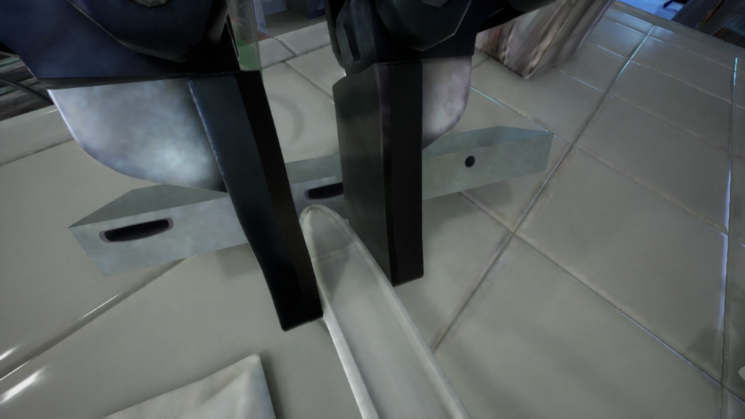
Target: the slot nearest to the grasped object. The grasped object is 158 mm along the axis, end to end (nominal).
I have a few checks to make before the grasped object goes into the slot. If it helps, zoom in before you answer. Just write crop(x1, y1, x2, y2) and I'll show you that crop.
crop(160, 130, 400, 370)
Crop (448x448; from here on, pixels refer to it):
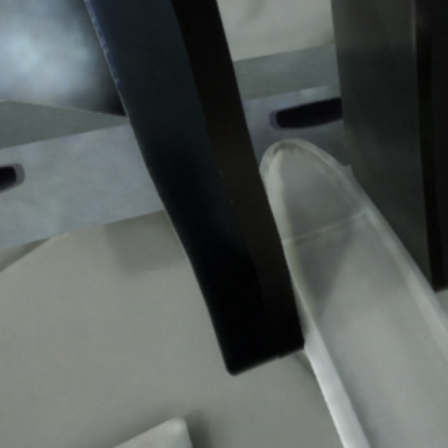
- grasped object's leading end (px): [282, 144]
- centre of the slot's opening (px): [319, 113]
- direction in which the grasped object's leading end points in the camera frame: [-0.42, -0.44, 0.79]
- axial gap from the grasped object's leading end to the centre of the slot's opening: 9 mm
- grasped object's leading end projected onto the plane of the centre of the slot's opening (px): [278, 125]
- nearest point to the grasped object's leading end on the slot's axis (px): [328, 131]
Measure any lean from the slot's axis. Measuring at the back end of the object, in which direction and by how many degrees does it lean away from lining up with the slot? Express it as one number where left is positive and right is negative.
-5°
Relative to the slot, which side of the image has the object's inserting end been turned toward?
Left
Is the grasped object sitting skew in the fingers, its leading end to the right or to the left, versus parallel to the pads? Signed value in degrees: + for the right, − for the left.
0
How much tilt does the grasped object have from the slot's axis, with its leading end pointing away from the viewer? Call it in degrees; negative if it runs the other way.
-6
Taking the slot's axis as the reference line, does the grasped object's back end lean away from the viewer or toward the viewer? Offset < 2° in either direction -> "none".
away
